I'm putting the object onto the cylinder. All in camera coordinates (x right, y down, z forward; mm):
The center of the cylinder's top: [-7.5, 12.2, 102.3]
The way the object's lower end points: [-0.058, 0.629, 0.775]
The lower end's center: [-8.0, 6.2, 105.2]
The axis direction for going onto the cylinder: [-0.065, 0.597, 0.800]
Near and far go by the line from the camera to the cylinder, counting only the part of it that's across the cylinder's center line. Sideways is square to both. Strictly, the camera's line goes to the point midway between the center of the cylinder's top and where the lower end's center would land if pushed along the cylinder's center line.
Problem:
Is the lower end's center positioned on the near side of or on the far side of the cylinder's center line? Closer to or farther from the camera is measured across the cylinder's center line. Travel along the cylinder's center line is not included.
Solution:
Far side
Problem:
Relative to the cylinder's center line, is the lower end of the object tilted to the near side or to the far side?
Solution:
Near side
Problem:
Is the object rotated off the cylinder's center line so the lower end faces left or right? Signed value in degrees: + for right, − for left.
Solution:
0
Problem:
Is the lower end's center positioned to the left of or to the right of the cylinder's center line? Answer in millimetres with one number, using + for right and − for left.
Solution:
-0.3
